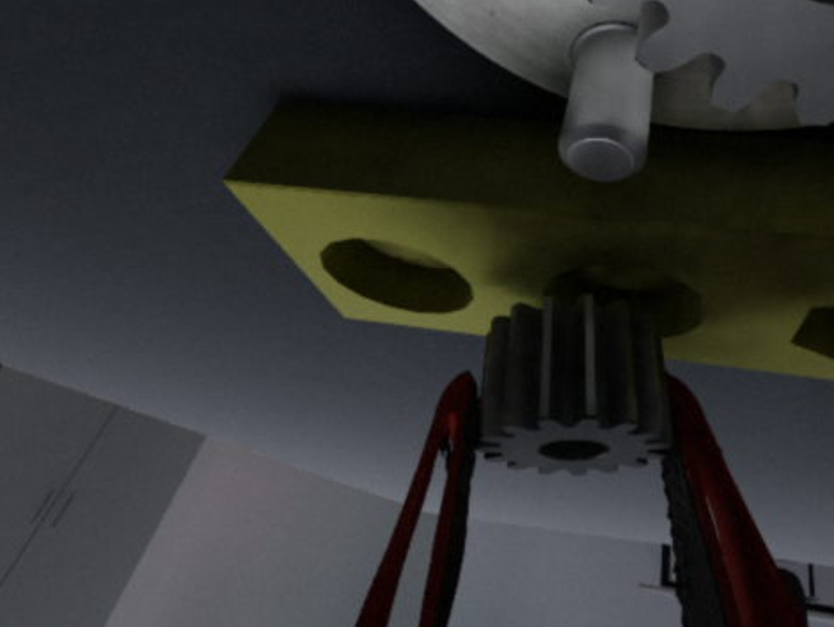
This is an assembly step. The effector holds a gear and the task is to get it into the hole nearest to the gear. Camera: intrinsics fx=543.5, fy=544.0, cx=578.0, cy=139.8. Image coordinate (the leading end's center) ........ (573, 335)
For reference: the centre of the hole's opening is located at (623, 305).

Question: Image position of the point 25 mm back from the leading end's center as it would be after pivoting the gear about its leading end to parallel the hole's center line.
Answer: (556, 447)
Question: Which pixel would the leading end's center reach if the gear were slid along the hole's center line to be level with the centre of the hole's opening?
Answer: (580, 293)
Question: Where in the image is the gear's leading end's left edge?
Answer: (487, 334)
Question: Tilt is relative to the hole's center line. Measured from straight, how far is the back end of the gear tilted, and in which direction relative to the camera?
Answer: 3°, toward the camera
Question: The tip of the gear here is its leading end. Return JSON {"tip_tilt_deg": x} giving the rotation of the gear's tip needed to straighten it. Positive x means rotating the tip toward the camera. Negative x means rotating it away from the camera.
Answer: {"tip_tilt_deg": 3}
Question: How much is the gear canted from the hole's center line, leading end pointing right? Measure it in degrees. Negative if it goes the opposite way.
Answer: -9
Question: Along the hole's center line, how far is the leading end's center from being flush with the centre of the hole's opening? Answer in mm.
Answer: 11.0 mm
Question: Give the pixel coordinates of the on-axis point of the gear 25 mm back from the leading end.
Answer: (573, 447)
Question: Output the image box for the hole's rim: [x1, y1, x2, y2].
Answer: [543, 264, 707, 339]
